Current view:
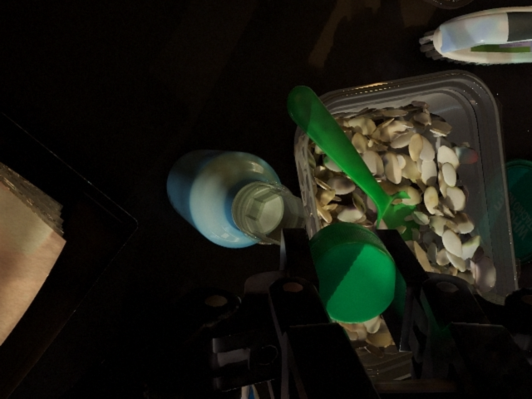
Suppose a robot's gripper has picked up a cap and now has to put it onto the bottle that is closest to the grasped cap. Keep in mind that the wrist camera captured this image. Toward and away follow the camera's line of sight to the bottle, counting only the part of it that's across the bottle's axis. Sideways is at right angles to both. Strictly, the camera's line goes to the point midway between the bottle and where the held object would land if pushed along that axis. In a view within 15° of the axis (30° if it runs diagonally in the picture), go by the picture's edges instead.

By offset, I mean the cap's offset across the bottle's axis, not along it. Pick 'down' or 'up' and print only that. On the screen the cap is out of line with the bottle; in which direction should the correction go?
up
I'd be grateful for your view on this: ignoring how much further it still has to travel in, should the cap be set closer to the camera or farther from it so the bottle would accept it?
closer
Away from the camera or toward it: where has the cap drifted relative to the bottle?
Away from it
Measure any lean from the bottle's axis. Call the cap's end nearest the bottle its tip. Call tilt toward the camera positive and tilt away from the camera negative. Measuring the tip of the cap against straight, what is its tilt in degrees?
-10.7°
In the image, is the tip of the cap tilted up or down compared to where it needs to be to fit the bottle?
up
